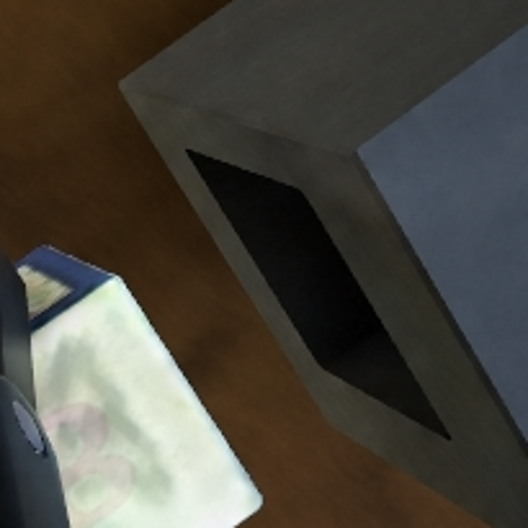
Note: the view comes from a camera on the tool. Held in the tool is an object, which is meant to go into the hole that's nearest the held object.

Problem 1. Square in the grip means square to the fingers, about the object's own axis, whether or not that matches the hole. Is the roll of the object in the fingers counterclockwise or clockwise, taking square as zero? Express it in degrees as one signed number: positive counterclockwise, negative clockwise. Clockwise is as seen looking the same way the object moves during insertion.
9
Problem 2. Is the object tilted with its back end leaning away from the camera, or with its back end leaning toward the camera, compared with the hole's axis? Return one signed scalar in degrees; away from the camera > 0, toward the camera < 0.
-1
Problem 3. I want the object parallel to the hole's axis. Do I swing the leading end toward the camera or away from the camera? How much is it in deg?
toward, 1°
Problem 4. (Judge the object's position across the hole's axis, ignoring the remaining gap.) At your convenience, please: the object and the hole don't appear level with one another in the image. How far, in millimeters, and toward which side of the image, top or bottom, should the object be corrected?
Toward the bottom, 4 mm
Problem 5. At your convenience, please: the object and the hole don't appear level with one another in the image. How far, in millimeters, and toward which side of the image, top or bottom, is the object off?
Toward the top, 4 mm
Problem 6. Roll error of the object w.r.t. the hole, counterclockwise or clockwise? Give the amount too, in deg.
counterclockwise, 5°
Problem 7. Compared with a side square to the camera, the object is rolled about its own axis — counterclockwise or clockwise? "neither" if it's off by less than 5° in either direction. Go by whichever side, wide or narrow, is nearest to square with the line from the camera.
clockwise
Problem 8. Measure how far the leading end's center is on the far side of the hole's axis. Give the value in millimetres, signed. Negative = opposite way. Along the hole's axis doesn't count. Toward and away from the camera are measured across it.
-10
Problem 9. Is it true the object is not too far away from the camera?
Yes
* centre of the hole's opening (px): (311, 287)
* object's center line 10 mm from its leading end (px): (77, 417)
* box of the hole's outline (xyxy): [182, 147, 455, 444]
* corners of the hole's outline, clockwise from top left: (182, 147), (302, 189), (455, 444), (319, 367)
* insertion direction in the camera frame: [0.81, -0.58, 0.12]
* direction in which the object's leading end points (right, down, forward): [0.81, -0.57, 0.13]
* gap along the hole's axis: 22 mm
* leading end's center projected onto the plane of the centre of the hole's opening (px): (308, 249)
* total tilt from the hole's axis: 1°
